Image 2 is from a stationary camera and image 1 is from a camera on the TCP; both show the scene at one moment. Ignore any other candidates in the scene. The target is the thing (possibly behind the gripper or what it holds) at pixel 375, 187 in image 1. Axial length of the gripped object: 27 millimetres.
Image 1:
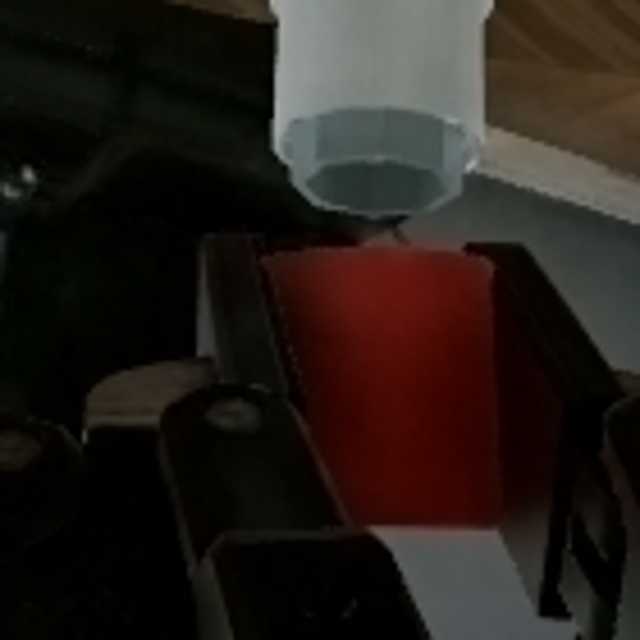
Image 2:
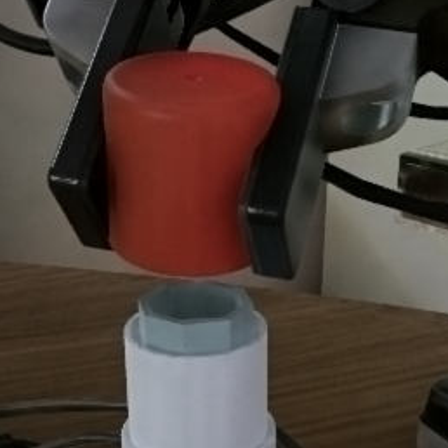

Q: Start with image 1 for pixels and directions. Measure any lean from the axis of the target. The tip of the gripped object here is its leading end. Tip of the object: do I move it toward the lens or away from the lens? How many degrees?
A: Away from the lens, 10°
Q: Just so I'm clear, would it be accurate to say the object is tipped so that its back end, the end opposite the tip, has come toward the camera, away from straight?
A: No
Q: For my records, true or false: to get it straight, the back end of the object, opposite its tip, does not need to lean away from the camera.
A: True
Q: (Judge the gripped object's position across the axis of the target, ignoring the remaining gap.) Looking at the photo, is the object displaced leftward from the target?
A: Yes
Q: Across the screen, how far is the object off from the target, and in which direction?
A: 0.6 mm to the left
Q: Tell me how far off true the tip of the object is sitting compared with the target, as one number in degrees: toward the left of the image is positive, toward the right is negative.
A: 3°
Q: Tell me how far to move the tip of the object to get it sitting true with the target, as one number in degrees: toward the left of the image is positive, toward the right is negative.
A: -3°
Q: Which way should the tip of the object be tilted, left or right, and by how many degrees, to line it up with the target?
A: Right, 3 degrees
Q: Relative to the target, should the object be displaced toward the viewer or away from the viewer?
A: Away from the viewer
